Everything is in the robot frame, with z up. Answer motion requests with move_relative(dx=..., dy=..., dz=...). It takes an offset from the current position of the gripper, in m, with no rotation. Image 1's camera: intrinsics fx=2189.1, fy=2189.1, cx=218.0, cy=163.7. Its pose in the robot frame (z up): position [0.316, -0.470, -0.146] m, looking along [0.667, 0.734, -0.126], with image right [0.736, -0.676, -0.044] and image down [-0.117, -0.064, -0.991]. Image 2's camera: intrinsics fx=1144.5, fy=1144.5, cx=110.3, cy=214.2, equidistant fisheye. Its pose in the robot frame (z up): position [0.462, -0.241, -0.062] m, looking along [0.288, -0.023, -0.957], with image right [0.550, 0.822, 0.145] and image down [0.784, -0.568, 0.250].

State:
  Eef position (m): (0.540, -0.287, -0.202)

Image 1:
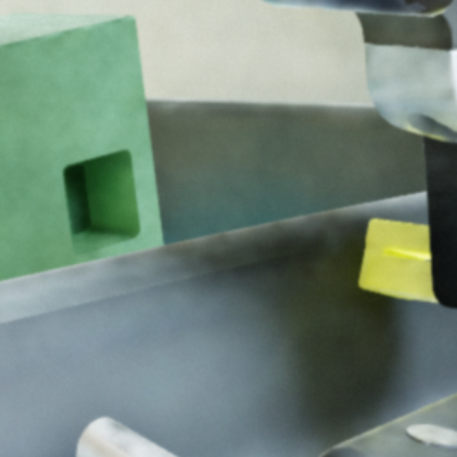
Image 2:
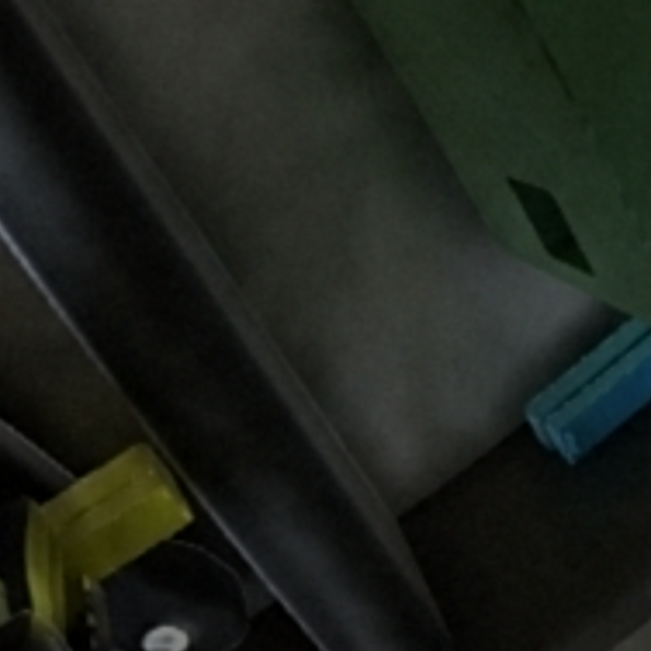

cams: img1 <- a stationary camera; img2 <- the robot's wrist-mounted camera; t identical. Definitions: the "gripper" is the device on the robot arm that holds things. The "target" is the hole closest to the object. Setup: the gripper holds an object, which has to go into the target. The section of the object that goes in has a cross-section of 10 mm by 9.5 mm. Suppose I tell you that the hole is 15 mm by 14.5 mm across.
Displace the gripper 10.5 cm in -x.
move_relative(dx=-0.105, dy=0.000, dz=0.000)
